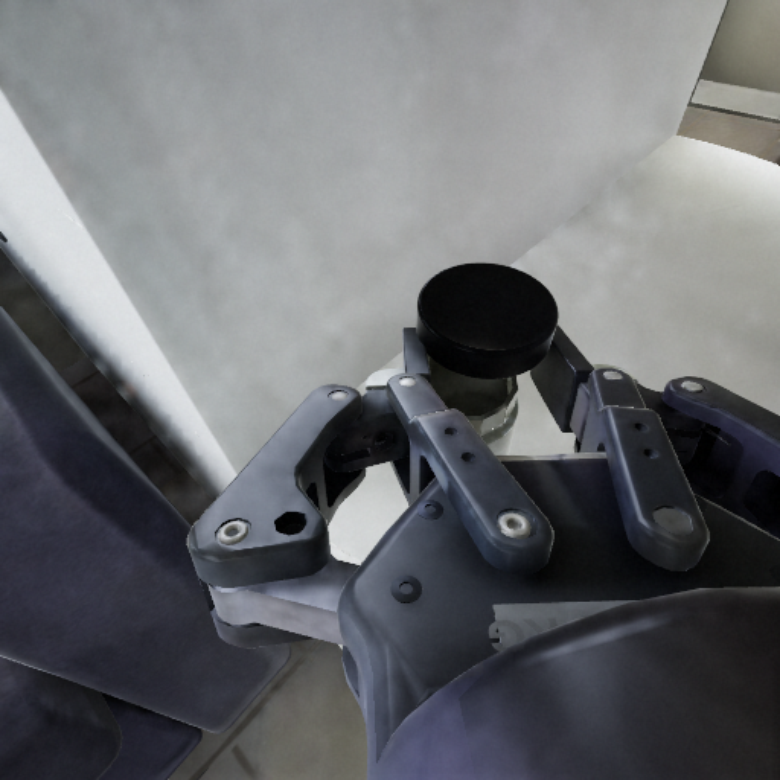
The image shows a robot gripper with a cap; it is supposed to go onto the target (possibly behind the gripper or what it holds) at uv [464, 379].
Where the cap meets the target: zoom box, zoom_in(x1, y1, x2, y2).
zoom_in(340, 240, 600, 500)
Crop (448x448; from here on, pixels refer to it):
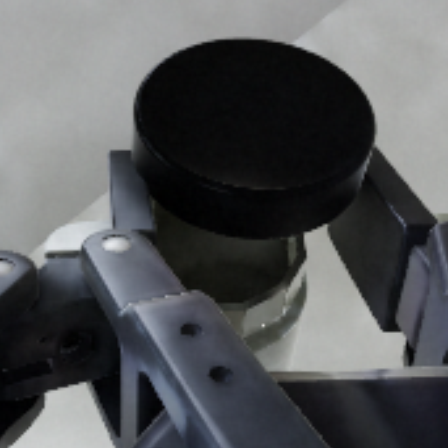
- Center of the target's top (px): [214, 239]
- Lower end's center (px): [245, 154]
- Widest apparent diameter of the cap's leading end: 231 px
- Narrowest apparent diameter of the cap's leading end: 157 px
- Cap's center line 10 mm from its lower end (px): [252, 115]
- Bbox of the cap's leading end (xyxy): [132, 82, 362, 241]
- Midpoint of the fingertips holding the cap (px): [234, 190]
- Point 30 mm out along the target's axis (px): [223, 133]
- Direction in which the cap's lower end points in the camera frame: [0.02, 0.64, 0.77]
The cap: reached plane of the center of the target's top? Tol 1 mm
No
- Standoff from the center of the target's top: 21.3 mm
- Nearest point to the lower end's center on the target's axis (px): [220, 167]
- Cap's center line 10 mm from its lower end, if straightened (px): [250, 115]
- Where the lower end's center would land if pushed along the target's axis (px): [237, 227]
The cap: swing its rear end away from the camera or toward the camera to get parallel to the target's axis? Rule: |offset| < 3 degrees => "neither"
neither
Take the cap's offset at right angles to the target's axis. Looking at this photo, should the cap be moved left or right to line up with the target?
It should be moved left.
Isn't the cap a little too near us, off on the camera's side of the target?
No
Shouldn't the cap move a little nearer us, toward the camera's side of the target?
Yes
